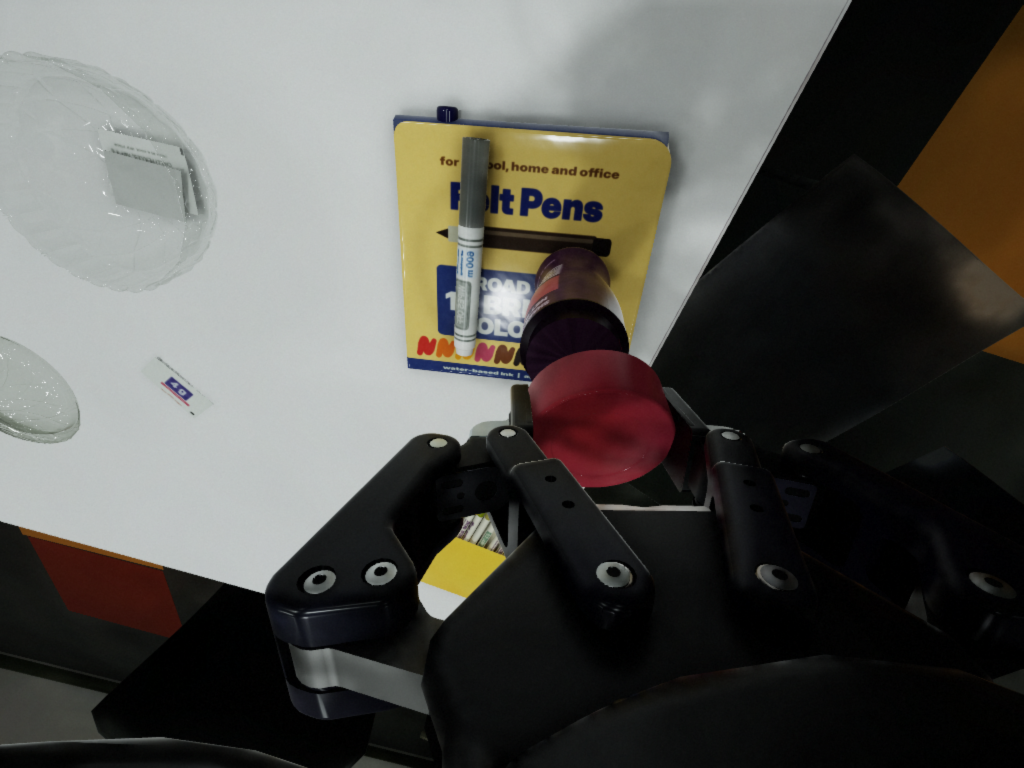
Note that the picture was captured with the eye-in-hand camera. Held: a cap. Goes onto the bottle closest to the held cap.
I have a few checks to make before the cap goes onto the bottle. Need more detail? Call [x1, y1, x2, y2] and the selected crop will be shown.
[440, 220, 730, 510]
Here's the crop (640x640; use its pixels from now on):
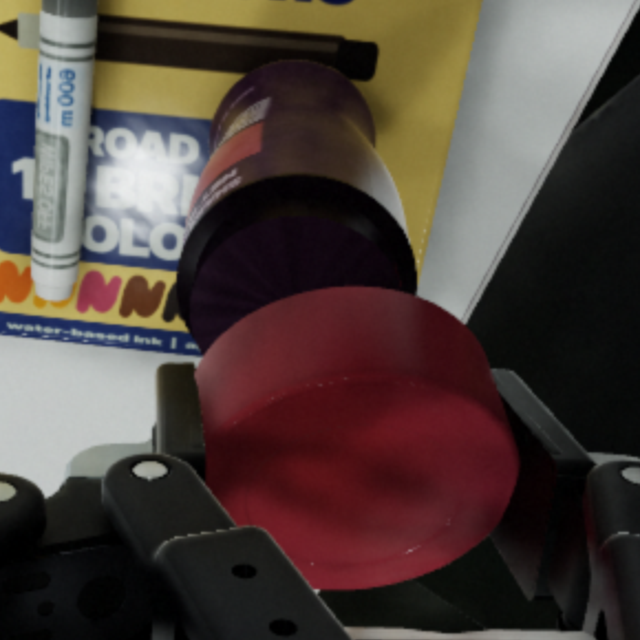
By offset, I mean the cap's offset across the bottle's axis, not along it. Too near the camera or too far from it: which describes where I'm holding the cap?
Too near the camera.
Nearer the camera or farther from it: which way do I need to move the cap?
Farther from it.
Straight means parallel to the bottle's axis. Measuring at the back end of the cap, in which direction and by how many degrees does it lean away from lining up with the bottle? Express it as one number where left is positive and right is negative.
-4°
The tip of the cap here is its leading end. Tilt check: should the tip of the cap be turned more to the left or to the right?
right
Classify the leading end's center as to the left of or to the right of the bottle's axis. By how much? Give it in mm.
6.5 mm right
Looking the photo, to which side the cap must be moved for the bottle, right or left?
Left
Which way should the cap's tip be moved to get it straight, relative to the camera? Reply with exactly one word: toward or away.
away
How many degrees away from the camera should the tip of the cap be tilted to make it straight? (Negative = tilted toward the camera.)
11°
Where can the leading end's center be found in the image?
(336, 404)
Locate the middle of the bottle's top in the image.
(295, 314)
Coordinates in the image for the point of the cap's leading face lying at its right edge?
(490, 390)
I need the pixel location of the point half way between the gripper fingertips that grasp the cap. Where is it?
(326, 411)
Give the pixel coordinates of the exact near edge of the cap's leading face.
(334, 285)
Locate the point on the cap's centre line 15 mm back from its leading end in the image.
(348, 472)
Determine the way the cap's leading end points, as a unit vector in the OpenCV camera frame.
[0.02, -0.66, 0.75]
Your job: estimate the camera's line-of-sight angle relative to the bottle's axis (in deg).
28
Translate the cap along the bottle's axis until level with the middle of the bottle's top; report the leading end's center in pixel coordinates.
(328, 305)
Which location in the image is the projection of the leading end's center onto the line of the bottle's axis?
(297, 413)
